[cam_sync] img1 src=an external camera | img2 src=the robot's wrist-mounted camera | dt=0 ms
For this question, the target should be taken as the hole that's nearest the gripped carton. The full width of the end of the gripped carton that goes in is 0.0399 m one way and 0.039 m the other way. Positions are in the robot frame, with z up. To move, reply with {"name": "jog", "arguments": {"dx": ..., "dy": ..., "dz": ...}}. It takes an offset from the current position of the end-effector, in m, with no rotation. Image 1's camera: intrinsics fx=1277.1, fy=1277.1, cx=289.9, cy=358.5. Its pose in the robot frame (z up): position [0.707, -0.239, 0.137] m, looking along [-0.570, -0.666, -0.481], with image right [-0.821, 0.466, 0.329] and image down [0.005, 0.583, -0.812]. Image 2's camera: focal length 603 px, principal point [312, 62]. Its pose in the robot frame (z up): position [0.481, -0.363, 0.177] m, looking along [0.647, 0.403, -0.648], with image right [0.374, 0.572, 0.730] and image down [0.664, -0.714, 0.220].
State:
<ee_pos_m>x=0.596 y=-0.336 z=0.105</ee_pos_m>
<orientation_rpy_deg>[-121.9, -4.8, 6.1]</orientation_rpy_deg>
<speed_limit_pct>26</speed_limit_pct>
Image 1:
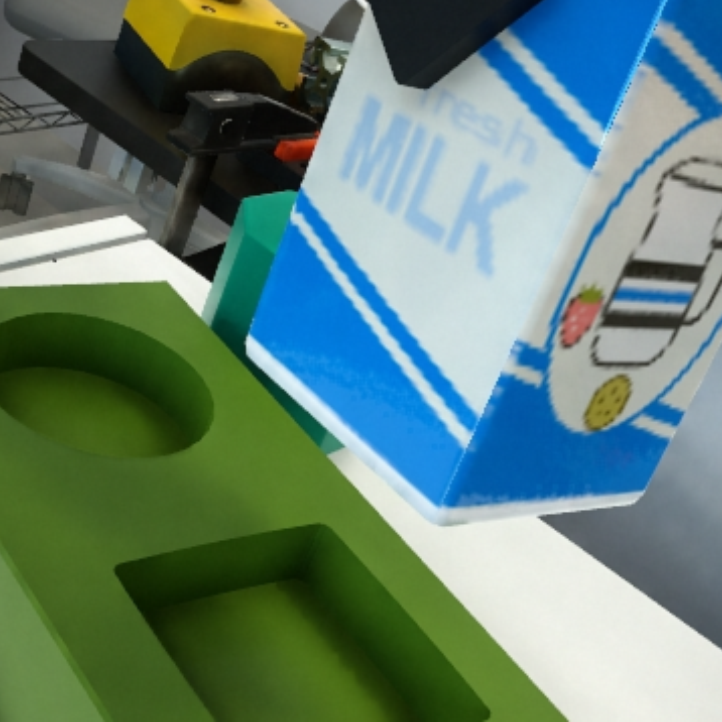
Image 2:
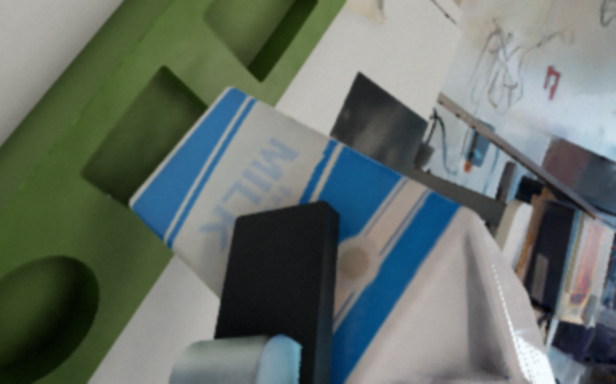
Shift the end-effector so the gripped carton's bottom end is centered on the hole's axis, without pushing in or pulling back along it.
{"name": "jog", "arguments": {"dx": 0.007, "dy": 0.001, "dz": 0.000}}
